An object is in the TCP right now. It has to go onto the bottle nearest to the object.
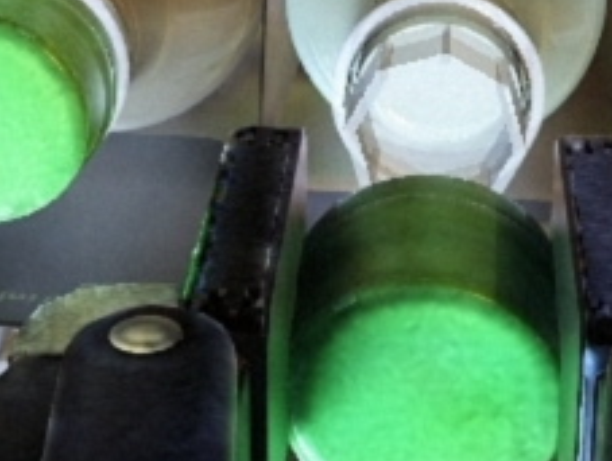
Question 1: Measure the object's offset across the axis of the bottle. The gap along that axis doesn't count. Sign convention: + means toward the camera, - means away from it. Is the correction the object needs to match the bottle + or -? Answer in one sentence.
The correction is +.
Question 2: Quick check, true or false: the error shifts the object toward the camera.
False
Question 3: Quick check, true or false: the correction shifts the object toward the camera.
True
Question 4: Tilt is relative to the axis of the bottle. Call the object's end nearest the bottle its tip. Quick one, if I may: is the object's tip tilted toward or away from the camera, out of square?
Toward
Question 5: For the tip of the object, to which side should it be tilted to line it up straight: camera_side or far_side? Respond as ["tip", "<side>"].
["tip", "far_side"]
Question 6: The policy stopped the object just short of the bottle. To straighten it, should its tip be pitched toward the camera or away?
Its tip should be pitched away from the camera.
